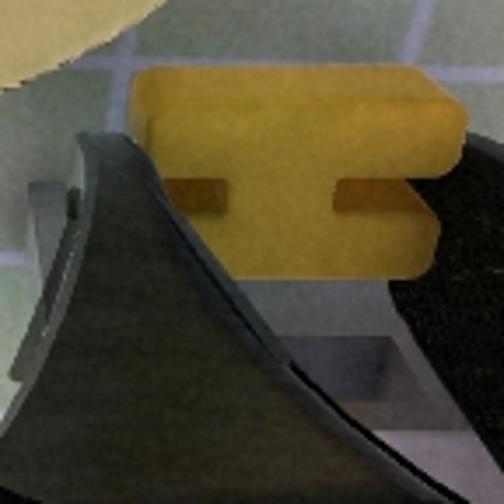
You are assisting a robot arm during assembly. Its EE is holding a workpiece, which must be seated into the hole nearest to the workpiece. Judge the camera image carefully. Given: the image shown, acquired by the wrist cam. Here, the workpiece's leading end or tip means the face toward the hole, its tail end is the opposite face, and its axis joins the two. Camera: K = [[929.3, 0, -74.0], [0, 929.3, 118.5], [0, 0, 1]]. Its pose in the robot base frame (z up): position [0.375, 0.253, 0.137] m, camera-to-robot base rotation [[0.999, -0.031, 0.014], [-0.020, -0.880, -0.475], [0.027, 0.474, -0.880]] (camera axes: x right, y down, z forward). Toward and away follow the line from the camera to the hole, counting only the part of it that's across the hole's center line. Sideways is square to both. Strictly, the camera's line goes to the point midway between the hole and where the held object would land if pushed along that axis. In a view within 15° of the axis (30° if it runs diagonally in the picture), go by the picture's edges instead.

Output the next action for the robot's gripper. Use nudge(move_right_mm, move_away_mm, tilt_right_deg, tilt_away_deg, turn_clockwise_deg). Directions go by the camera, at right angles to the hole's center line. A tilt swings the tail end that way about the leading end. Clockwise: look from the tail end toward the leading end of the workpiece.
nudge(3.5, 2.6, 1, -3, 0)

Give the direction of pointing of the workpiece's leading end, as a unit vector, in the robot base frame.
[-0.01, -1.00, 0.05]

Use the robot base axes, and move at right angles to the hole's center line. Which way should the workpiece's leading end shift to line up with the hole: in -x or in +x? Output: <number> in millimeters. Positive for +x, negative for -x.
+4.3

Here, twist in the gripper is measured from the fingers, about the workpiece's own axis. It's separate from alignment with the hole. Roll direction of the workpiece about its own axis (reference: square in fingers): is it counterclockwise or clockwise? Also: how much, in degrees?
3 degrees clockwise

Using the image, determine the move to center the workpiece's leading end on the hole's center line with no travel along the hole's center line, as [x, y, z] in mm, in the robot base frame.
[4.3, 0.0, -0.8]

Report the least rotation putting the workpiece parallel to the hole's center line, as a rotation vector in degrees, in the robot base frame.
[3, 0, 1]
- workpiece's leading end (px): (264, 255)
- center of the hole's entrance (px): (273, 366)
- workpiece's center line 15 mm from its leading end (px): (283, 144)
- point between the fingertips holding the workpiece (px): (257, 193)
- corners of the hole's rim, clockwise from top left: (130, 335), (390, 335), (431, 401), (146, 400)
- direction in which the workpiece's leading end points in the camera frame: [0.01, 0.90, 0.43]
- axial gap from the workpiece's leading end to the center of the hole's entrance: 18.6 mm
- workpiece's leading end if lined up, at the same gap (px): (297, 250)
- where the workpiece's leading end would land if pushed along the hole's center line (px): (242, 372)
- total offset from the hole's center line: 4.4 mm
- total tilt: 3 degrees
